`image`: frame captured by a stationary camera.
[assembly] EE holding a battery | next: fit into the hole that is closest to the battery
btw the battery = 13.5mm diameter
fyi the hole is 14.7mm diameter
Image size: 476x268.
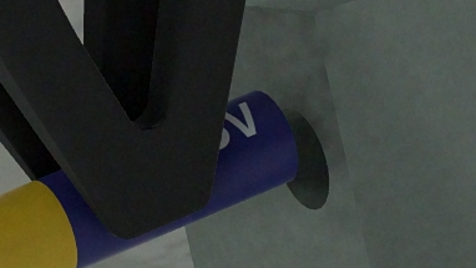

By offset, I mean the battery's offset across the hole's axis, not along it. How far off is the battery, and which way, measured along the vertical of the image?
4 mm toward the top
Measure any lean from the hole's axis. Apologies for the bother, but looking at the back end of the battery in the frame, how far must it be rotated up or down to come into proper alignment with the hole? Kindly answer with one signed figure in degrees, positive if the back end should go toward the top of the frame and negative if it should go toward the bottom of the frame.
+3.9°
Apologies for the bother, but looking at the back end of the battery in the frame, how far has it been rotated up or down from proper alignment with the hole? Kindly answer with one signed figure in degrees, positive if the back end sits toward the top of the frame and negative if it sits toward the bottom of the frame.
-3.9°
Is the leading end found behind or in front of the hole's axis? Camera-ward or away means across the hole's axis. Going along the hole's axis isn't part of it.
In front
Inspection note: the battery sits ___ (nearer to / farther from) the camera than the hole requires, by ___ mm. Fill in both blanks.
Nearer to, 2 mm
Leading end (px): [273, 135]
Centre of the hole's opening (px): [301, 159]
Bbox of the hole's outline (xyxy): [273, 108, 329, 210]
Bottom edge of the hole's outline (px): [317, 209]
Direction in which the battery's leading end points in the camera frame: [0.84, -0.33, 0.42]
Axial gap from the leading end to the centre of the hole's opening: 4 mm
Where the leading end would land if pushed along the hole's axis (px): [297, 127]
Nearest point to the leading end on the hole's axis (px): [276, 167]
